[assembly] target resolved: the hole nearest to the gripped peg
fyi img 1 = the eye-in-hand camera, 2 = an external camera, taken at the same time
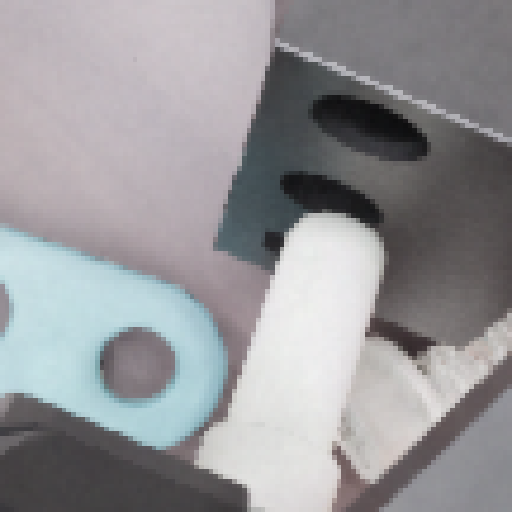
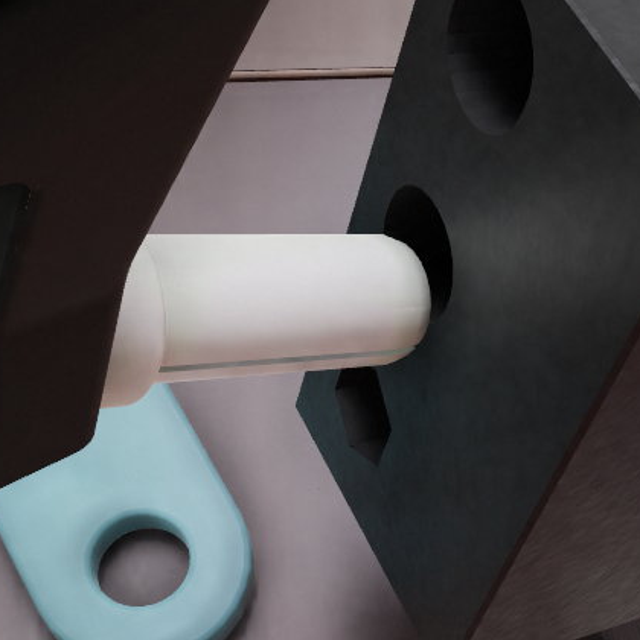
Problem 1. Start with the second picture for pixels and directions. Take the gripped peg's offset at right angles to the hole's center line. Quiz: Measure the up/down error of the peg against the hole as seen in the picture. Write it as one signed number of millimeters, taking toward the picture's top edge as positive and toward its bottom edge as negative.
-4.5 mm
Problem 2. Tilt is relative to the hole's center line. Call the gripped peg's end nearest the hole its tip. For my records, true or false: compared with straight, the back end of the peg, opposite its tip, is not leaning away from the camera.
True
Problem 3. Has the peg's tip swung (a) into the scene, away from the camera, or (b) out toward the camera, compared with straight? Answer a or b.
a
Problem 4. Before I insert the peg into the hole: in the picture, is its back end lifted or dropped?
Lifted
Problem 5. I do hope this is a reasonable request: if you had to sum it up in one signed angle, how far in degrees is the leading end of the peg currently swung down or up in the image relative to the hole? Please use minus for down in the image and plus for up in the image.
-6°
